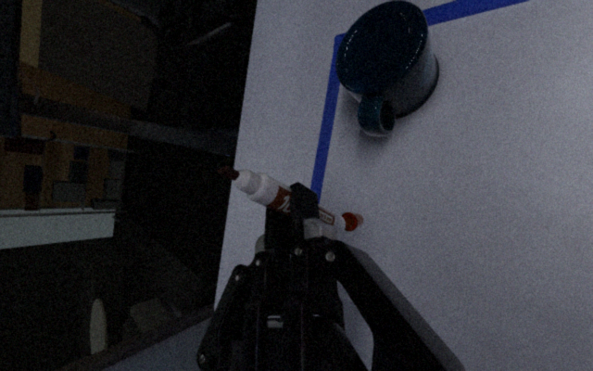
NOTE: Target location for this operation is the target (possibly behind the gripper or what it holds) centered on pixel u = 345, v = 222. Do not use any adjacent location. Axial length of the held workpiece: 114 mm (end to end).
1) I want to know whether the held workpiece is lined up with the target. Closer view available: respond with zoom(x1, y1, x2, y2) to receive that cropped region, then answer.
zoom(300, 180, 400, 280)
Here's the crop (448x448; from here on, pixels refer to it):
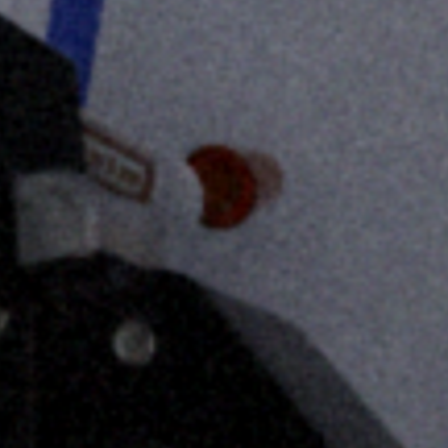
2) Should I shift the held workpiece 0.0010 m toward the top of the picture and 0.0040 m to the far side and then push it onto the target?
Not yet. Swing the held workpiece's back end 20° toward the bottom of the picture, pivoting on its leading end. Then make that move, and slide it straight on.
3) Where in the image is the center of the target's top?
[204, 189]
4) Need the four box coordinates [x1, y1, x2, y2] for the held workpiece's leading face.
[121, 158, 204, 250]
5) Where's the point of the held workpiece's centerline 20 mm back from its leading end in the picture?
[104, 175]
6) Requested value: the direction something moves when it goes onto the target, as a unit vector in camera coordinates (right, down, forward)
[0.61, 0.05, 0.79]
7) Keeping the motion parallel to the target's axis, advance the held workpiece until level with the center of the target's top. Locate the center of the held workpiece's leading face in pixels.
[222, 190]
